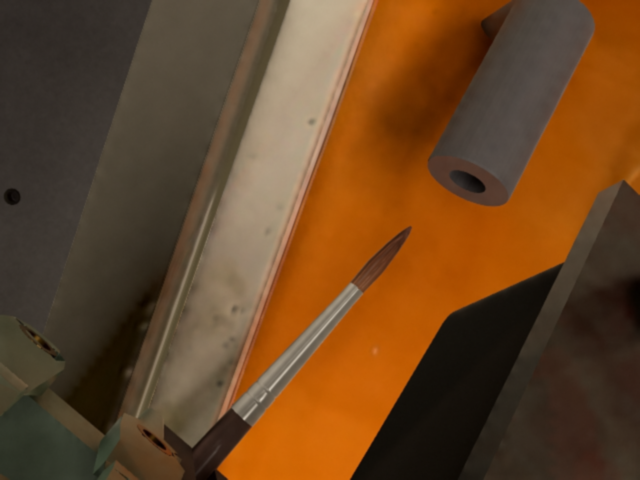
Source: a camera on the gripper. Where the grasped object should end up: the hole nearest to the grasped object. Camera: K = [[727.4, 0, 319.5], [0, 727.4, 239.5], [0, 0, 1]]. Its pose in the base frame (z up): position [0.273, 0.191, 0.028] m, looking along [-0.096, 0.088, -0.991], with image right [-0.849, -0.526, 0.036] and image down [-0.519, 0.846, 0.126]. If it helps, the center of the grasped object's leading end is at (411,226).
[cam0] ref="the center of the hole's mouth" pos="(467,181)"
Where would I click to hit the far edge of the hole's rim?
(463,188)

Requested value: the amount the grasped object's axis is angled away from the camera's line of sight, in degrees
74°

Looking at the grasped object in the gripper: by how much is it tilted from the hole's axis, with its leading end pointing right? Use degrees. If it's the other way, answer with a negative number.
13

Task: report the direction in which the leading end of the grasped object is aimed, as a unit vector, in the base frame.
[-0.21, -0.95, -0.25]

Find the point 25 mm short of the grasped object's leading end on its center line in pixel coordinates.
(336,310)

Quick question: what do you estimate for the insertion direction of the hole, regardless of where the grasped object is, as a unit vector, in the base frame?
[0.00, -0.94, -0.34]

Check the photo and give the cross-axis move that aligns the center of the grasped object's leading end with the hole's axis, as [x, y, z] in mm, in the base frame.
[-6.2, -0.3, 0.8]

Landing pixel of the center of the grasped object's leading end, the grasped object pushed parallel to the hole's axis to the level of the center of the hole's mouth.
(442,168)

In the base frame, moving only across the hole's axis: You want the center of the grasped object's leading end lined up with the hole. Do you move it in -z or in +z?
+z

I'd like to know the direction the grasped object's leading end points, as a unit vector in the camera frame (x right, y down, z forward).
[0.67, -0.72, 0.18]

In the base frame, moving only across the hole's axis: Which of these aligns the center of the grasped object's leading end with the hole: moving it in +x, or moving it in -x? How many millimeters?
-x, 6.2 mm

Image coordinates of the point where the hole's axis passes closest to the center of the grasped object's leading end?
(435,240)

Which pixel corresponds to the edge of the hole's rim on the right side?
(485,190)

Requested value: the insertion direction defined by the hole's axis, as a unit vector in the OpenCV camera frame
[0.48, -0.84, 0.25]

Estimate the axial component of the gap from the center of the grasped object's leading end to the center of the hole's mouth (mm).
16.1 mm

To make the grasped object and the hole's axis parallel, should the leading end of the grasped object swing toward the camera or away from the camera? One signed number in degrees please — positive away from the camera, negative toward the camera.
2
